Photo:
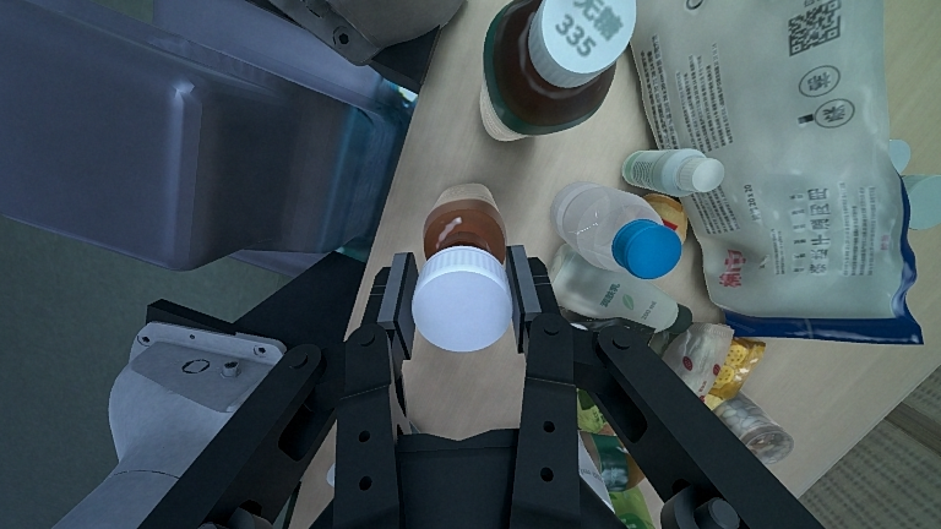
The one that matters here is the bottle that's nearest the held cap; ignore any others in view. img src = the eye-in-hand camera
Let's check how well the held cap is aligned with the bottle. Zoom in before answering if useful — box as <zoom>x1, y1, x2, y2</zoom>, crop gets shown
<zoom>360, 170, 570, 380</zoom>
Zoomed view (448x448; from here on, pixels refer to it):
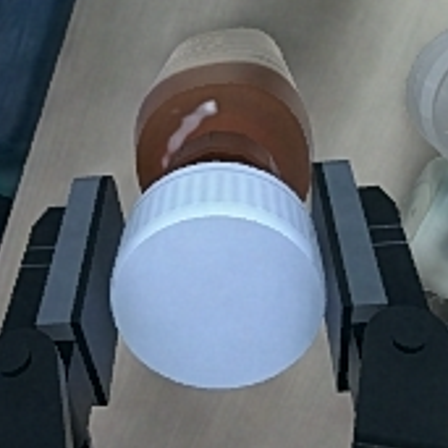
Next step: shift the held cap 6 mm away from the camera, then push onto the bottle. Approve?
No. Tilt the held cap's back end 7° towards the camera, pivoting on its leading end. Then make that move, and guide it straight on.
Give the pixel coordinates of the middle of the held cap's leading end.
[219, 246]
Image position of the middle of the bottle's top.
[220, 207]
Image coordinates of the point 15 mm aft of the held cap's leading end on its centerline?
[218, 289]
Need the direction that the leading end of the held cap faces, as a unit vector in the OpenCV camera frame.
[-0.01, -0.46, 0.89]
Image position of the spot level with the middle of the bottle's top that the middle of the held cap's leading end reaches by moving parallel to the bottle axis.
[224, 185]
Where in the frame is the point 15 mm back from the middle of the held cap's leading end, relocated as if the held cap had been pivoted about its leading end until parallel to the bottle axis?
[217, 279]
